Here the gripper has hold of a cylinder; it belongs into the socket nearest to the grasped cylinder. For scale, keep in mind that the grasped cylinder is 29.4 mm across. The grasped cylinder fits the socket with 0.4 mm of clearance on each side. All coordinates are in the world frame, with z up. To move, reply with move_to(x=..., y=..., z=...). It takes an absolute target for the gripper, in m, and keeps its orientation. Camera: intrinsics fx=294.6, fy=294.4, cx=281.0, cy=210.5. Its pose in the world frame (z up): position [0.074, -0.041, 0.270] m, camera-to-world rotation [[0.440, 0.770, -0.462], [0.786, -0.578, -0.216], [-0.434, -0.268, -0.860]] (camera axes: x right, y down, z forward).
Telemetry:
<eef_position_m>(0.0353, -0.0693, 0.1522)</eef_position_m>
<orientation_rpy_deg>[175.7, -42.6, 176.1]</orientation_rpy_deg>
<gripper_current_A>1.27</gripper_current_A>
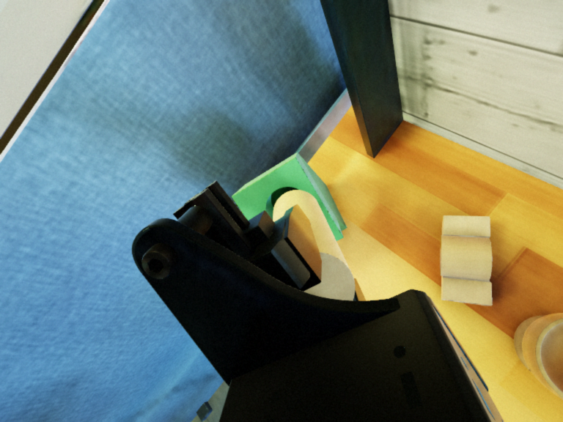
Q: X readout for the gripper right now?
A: 0.0353 m
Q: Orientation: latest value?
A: [175.7, -42.6, 176.1]
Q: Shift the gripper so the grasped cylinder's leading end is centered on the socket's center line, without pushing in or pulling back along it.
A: move_to(x=0.0330, y=-0.0746, z=0.1540)
